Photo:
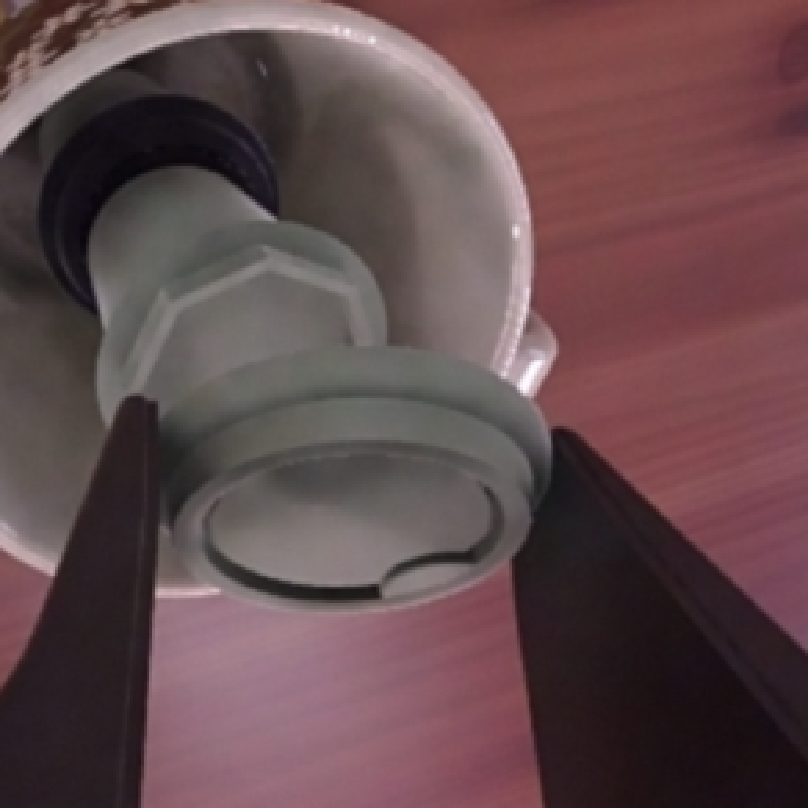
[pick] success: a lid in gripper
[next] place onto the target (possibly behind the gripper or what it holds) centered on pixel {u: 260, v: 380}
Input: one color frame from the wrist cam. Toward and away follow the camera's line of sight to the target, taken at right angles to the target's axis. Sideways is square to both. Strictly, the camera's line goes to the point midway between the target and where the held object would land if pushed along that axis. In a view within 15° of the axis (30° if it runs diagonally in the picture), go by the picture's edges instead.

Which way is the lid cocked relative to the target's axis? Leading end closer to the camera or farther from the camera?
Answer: closer
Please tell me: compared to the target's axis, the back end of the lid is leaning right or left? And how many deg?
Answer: left, 26°
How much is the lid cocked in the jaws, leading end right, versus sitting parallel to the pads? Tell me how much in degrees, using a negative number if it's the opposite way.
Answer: 0
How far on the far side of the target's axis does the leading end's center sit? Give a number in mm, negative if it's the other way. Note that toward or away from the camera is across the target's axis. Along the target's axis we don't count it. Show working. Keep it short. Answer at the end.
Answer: Leading end at (346, 465), target at (260, 380)
Gap along the axis ≈ 29.7 mm
Pushed straight on, it lands at (244, 315)
Its miss has a component of 62.3 px closer to the camera
Scale that way ≈ 7.37 px/mm
Offset = 62.3 / 7.37 = 8.5 mm
Answer: -8.5
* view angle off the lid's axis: 59°
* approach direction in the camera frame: [-0.35, -0.43, 0.83]
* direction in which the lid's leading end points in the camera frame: [-0.04, -0.77, 0.64]
